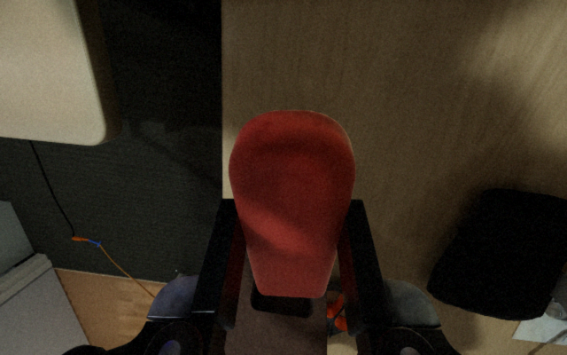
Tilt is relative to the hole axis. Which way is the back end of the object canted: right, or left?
It's canted left.
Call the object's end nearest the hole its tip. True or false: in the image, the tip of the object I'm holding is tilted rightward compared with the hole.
True
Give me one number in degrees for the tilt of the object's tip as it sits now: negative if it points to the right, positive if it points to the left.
-5°
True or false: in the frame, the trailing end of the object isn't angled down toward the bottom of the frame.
True
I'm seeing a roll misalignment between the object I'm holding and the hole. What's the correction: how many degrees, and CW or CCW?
4° CW
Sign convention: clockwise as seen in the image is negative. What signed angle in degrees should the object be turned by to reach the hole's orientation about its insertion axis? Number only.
-4
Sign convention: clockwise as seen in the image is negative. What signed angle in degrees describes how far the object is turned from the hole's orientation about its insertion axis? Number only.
4
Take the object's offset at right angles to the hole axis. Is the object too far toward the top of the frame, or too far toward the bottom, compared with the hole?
Too far toward the top
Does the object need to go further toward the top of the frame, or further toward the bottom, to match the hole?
Further toward the bottom
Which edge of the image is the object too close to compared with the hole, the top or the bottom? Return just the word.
top
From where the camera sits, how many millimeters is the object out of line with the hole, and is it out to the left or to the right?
2.8 mm, to the right
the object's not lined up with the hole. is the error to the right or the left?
to the right
